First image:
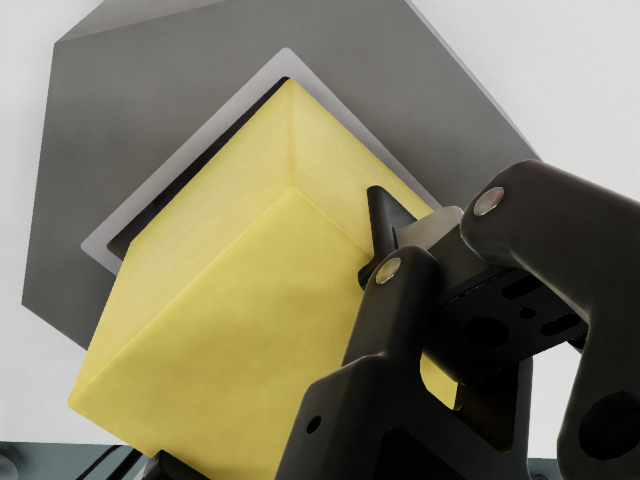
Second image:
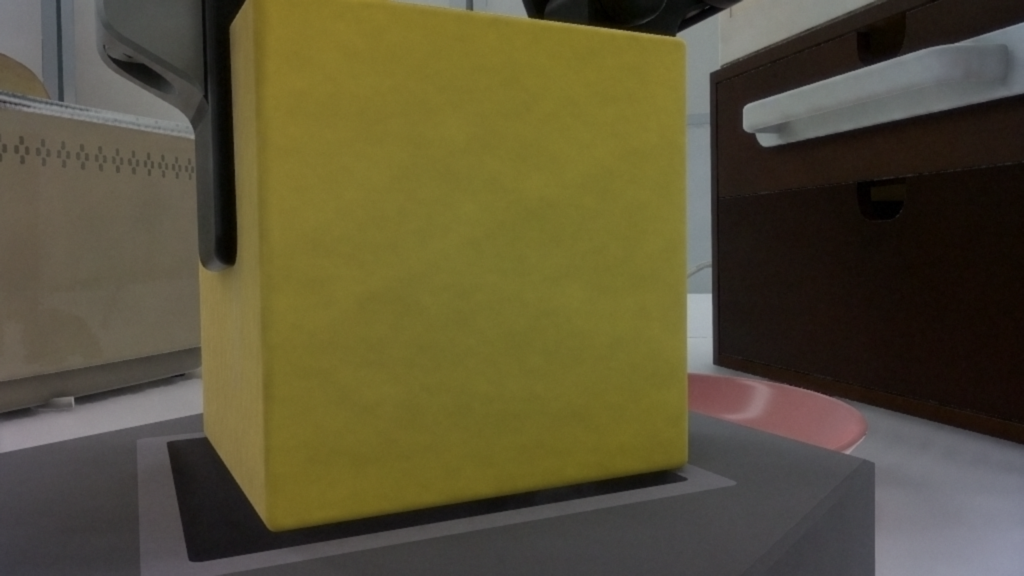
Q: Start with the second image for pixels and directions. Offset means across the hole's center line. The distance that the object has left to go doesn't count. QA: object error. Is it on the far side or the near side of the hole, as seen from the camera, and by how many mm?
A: Far side, 2 mm
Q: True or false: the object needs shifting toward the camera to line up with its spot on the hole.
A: True
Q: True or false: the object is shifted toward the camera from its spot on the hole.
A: False
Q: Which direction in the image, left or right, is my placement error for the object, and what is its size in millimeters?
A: Right, 4 mm
